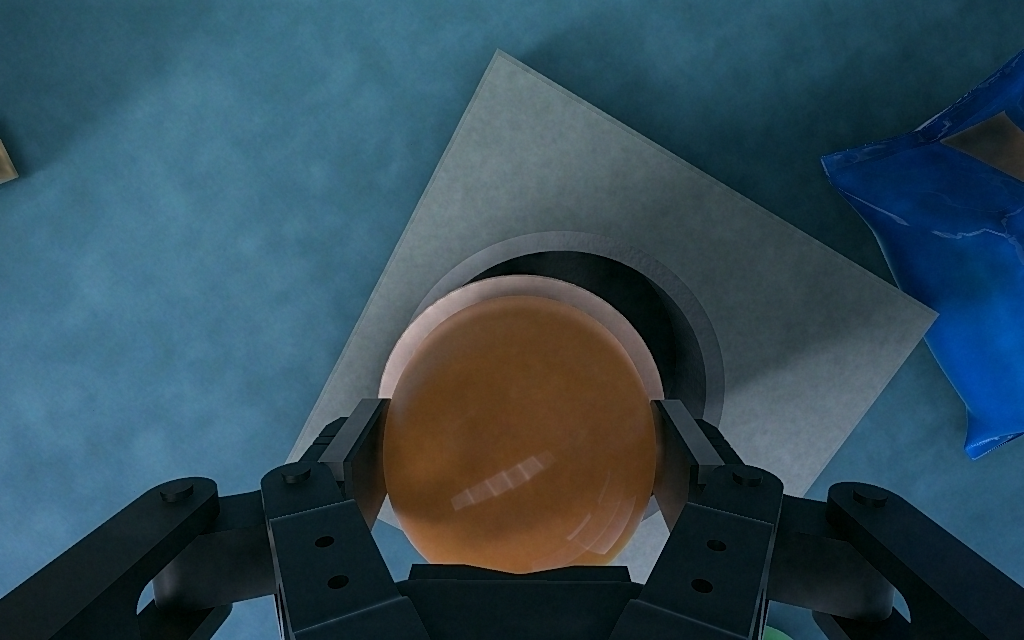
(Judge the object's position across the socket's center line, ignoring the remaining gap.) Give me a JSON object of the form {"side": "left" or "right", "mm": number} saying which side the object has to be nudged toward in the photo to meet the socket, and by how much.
{"side": "right", "mm": 11.5}
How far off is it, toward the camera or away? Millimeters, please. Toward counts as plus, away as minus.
-2.6 mm
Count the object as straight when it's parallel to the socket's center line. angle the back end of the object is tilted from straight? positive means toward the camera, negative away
+3.3°
